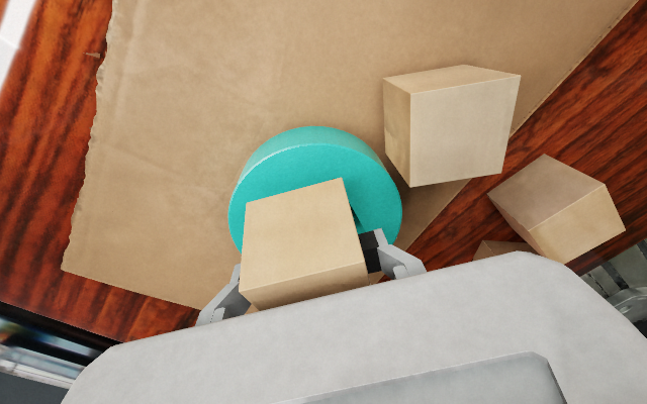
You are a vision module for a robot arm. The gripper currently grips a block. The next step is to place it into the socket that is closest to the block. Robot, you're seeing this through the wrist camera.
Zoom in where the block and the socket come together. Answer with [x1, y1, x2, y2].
[130, 60, 400, 330]
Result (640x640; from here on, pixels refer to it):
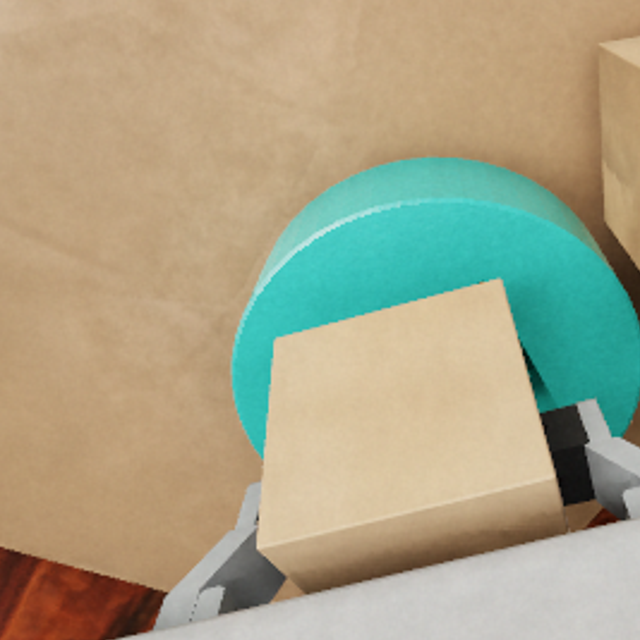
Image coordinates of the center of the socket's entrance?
[441, 394]
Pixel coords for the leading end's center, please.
[417, 377]
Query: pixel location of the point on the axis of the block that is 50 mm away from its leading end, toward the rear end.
[437, 538]
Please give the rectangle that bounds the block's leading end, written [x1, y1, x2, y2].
[273, 276, 535, 455]
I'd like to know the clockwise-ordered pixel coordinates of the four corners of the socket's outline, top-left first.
[308, 367], [485, 279], [565, 419], [405, 488]
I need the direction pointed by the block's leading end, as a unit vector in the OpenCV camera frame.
[-0.13, -0.71, 0.69]
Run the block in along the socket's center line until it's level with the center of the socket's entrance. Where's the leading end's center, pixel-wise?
[416, 341]
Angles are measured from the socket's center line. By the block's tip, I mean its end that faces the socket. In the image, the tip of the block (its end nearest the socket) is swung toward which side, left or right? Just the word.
left
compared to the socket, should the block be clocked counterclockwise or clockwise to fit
counterclockwise
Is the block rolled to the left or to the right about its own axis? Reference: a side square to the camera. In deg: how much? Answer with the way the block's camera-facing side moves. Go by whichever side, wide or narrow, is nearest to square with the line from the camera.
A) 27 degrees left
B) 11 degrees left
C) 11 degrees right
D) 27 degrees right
B
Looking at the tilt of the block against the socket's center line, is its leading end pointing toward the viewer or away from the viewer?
Toward
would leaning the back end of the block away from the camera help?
no
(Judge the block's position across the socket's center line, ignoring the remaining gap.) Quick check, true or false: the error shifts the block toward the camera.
True
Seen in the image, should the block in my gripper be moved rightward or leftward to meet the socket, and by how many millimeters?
Rightward, 7 mm
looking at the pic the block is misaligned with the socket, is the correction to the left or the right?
to the right
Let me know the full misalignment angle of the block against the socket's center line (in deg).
15 degrees
